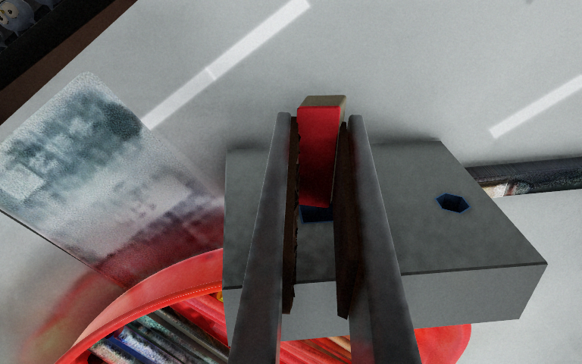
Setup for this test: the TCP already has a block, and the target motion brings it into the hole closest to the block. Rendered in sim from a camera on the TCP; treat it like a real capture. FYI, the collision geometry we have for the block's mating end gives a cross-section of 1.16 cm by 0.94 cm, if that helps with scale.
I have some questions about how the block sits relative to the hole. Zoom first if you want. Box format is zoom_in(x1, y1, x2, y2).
zoom_in(220, 90, 440, 310)
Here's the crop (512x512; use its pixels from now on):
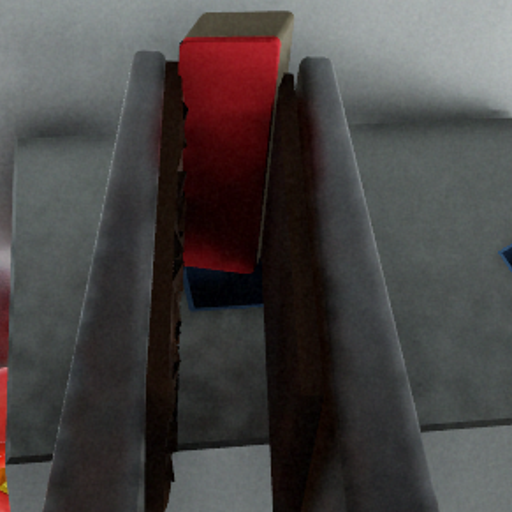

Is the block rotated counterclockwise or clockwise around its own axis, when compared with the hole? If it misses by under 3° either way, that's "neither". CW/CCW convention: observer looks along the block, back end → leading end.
clockwise

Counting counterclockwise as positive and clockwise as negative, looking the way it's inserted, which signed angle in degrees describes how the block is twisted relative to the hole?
-24°

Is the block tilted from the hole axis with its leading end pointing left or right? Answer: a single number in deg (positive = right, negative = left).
0

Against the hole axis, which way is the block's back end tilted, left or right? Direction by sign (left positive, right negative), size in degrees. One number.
0

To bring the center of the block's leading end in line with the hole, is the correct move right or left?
right

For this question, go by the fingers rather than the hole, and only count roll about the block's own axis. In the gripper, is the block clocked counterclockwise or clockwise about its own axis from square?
clockwise

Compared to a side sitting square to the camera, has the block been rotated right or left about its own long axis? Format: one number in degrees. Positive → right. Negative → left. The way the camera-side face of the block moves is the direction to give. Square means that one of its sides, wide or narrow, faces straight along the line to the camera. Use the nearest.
-13

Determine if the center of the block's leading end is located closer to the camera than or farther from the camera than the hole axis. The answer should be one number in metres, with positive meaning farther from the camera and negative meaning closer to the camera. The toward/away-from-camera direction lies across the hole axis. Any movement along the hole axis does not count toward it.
-0.0052

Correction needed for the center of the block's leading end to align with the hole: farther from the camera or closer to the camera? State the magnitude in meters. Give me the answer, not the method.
farther, 0.0052 m
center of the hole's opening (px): (234, 280)
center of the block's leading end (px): (221, 253)
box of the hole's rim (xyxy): [183, 254, 288, 308]
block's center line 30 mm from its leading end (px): (233, 51)
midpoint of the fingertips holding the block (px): (225, 140)
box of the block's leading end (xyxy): [173, 227, 268, 280]
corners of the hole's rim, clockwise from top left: (183, 259), (271, 254), (288, 302), (194, 308)
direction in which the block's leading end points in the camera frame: [-0.01, 0.83, 0.56]
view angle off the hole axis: 52°
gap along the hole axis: 0.0087 m
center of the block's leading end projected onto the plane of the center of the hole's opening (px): (218, 301)
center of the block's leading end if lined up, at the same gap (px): (238, 232)
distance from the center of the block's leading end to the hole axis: 0.0056 m
